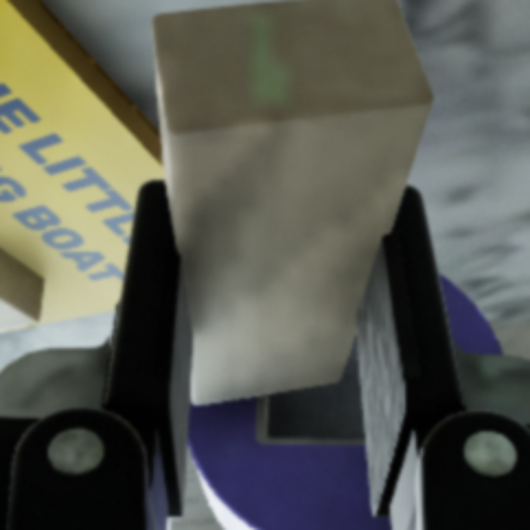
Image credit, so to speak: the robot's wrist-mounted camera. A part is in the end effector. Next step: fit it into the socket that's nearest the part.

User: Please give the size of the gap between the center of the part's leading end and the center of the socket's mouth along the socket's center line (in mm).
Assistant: 1.6 mm

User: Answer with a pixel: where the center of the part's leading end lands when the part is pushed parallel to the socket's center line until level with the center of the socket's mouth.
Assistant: (259, 358)

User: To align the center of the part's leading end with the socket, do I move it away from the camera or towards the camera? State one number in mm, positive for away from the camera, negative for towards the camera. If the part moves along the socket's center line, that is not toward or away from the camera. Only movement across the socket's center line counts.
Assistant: -4.5

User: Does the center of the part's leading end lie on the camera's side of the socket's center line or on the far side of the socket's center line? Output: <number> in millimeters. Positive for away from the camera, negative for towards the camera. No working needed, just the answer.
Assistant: 4.5

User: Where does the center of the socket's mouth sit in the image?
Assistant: (348, 390)

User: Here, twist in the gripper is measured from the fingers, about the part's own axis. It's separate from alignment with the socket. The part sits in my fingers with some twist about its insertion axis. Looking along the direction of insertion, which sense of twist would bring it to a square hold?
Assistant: Clockwise

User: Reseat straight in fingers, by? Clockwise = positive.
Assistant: +11°

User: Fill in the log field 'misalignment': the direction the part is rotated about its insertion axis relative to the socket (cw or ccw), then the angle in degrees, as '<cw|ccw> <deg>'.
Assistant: ccw 12

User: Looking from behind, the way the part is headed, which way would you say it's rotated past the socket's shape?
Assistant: Counterclockwise.

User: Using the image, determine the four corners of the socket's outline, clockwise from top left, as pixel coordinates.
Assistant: (267, 341), (427, 343), (431, 439), (264, 438)

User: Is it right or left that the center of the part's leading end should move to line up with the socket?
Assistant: right

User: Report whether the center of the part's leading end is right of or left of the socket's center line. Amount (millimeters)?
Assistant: left, 15.4 mm

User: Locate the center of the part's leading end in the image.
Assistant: (259, 354)

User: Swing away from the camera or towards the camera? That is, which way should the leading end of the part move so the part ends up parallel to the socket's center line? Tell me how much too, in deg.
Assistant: away, 1°

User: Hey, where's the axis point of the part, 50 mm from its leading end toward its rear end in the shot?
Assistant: (275, 194)

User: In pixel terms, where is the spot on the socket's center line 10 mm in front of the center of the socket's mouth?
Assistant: (353, 369)

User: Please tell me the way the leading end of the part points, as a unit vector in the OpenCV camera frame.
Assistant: [-0.05, 0.50, 0.87]
